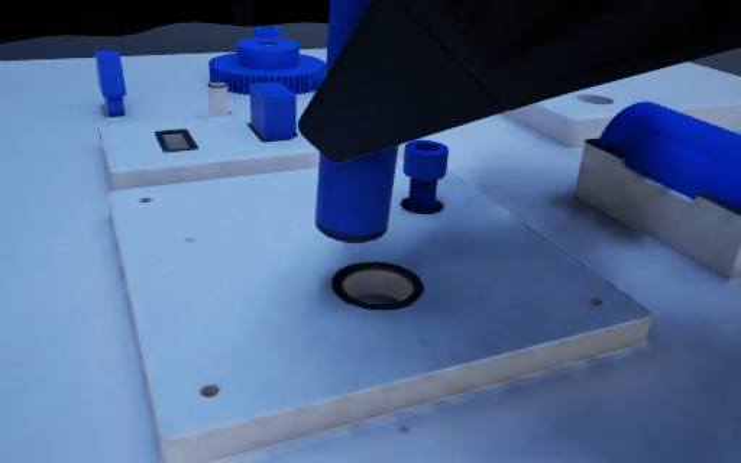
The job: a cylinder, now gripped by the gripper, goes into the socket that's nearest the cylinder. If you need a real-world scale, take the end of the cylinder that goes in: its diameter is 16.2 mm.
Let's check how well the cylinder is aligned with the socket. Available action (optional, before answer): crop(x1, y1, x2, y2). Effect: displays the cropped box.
crop(210, 90, 450, 330)
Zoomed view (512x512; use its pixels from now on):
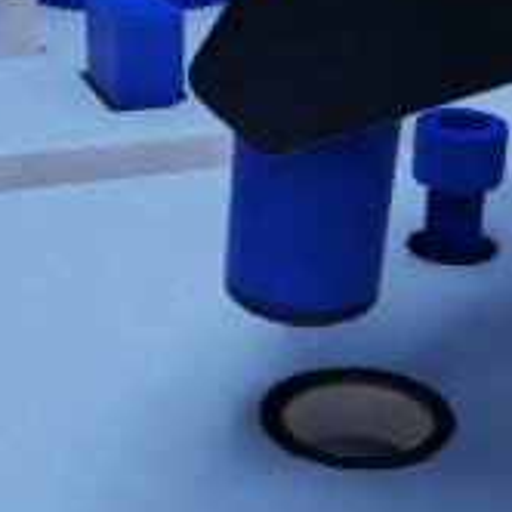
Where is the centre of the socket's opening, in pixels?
x=358, y=415
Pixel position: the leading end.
x=301, y=289
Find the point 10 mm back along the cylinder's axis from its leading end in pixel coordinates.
x=309, y=203
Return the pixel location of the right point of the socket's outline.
x=435, y=419
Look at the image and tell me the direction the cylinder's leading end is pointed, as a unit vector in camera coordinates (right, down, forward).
[-0.10, 0.86, 0.50]
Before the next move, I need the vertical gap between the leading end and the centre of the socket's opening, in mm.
17 mm
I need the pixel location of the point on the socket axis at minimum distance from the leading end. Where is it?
x=367, y=275
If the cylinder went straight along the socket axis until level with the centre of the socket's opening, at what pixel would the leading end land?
x=295, y=431
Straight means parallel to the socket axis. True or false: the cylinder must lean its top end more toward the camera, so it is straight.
False
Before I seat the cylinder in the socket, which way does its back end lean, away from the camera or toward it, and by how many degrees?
Toward the camera, by 4 degrees.
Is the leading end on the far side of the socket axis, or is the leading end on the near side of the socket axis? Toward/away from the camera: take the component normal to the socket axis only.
Near side
